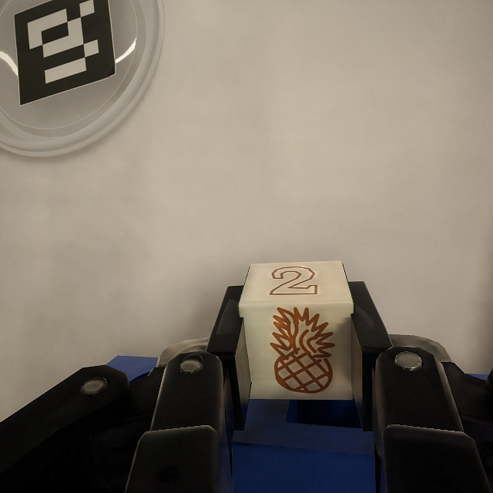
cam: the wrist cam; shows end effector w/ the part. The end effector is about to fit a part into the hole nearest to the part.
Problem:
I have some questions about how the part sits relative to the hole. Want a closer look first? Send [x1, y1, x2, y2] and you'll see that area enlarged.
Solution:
[160, 193, 460, 493]
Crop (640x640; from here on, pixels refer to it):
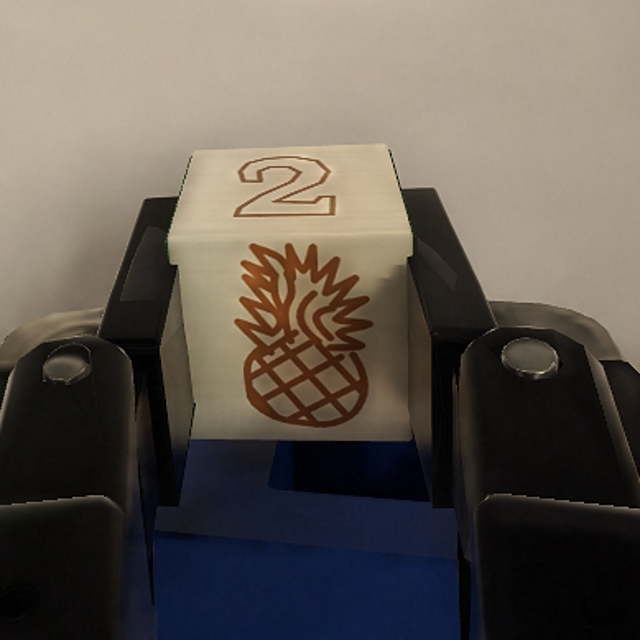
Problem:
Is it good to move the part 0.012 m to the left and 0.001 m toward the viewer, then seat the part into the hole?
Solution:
Not yet. That move goes the wrong way. Tilt the part's tail end 10° away from the viewer, pivoting on its leading end. Roll it 5° clockwise, as seen from its tail end. Shift the part 0.012 m to the right and 0.001 m toward the viewer. Then push it straight in.
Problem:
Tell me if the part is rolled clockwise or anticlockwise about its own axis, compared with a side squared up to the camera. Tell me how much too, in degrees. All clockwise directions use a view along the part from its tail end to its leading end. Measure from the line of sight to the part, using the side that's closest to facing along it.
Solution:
clockwise, 1°
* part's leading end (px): (297,373)
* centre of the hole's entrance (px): (387,436)
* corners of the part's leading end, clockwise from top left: (205,318), (391,317), (415,444), (183,441)
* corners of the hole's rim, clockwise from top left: (290,382), (487,393), (517,509), (266,488)
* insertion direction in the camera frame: [0.05, 0.99, 0.14]
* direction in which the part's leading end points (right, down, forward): [0.08, 0.95, 0.31]
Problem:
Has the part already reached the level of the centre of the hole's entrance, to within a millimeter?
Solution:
no
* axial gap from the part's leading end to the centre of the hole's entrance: 0.008 m
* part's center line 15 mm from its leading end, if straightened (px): (294,273)
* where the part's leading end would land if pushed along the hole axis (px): (298,428)
